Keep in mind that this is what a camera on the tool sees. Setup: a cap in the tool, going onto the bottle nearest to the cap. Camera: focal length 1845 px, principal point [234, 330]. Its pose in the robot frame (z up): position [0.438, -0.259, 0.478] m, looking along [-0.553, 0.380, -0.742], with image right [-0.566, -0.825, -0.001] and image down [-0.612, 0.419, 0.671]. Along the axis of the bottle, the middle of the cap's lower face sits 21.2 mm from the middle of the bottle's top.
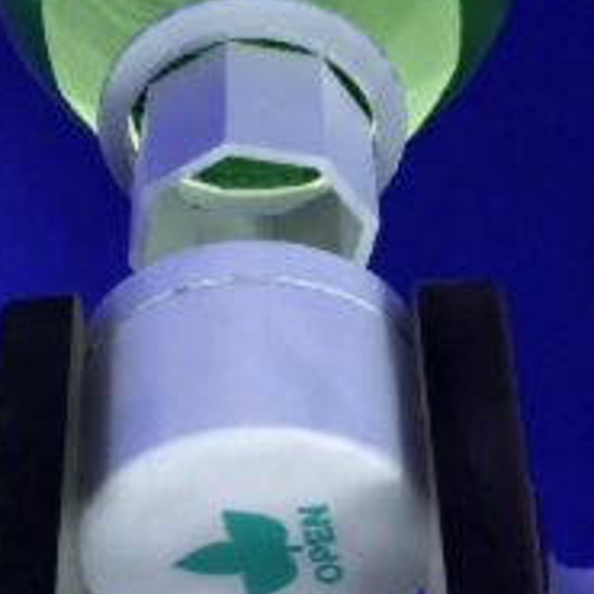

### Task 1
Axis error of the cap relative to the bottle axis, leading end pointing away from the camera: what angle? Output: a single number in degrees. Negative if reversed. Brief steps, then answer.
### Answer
Leading end at [251, 360]
20 mm back along its center line: [257, 547]
If it were straight, that would be at [252, 534]
The difference has a component of 13.6 px away from the camera
At about 8.44 px/mm, that's 13.6 / 8.44 = 1.6 mm
Its rear end leans asin(1.6 / 20) = 5° that way, so its leading end points toward the camera
Answer: -5
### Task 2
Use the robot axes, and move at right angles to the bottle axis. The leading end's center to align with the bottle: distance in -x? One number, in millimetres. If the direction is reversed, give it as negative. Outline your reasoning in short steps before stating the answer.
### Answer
Move right ≈ 0.3 mm, along [-0.55, -0.83, 0.00]
Move away from the camera ≈ 4.4 mm, along [-0.83, 0.55, 0.00]
x: 0.3 × -0.55 + 4.4 × -0.83 = -3.8 mm
Answer: 3.8
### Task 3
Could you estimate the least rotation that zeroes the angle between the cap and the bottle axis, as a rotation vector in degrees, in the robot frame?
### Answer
[2, 4, 0]
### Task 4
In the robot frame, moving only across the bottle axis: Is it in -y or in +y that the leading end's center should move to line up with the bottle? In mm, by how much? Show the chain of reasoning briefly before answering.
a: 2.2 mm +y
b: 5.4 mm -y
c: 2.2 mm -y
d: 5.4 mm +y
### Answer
Move right ≈ 0.3 mm, along [-0.55, -0.83, 0.00]
Move away from the camera ≈ 4.4 mm, along [-0.83, 0.55, 0.00]
y: 0.3 × -0.83 + 4.4 × 0.55 = 2.2 mm
Answer: a
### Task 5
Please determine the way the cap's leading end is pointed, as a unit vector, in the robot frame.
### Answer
[0.08, -0.03, -1.00]
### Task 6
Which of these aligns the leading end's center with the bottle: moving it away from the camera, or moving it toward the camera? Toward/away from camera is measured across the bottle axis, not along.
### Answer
away
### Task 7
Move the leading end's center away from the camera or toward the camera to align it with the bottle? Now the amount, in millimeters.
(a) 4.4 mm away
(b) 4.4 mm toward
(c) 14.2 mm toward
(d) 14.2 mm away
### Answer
a
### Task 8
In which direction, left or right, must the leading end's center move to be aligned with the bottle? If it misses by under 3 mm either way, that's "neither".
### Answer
neither
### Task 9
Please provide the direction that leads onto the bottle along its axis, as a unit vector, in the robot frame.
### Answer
[0.00, 0.00, -1.00]
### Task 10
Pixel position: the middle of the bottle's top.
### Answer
[252, 243]
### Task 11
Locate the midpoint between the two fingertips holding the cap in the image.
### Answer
[252, 355]
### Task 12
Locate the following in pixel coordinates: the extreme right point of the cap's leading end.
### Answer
[423, 356]
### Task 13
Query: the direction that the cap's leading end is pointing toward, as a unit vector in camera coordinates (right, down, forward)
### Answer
[-0.02, -0.73, 0.69]
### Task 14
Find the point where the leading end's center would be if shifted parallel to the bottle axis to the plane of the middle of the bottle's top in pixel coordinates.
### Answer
[249, 208]
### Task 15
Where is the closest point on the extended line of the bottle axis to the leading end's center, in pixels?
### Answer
[254, 397]
